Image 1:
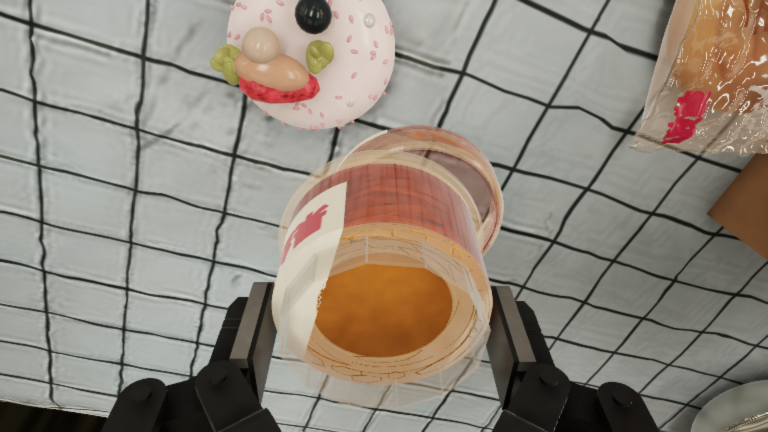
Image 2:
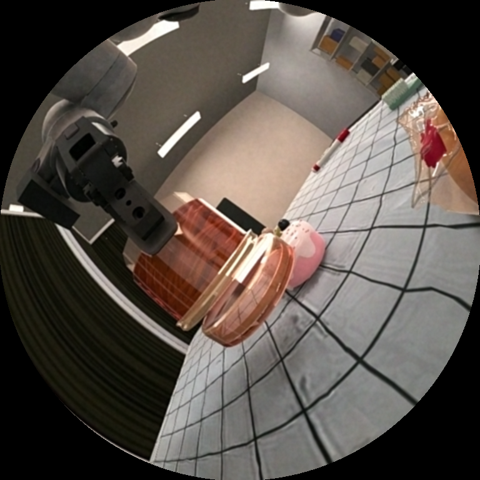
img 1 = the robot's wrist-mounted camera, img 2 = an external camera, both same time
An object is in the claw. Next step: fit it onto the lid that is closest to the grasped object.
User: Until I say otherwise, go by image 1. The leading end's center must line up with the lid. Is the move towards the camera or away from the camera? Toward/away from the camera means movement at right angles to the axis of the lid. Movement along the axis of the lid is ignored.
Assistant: Towards
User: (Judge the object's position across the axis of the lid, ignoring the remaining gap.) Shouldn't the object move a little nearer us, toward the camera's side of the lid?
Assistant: Yes
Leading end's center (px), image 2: [220, 283]
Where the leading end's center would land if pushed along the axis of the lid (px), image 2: [225, 286]
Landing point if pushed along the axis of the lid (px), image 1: [381, 231]
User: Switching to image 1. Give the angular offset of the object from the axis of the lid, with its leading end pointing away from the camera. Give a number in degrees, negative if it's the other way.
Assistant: 3
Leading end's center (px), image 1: [381, 237]
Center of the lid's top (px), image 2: [234, 280]
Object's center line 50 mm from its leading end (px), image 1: [383, 323]
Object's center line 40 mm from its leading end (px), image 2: [176, 247]
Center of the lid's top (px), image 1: [416, 222]
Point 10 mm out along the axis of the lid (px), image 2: [220, 271]
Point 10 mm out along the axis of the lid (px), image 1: [418, 236]
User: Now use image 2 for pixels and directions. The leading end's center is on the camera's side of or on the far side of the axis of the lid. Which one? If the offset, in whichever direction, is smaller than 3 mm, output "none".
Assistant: Far side
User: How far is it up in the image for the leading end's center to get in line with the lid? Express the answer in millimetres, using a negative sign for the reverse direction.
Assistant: 6.3
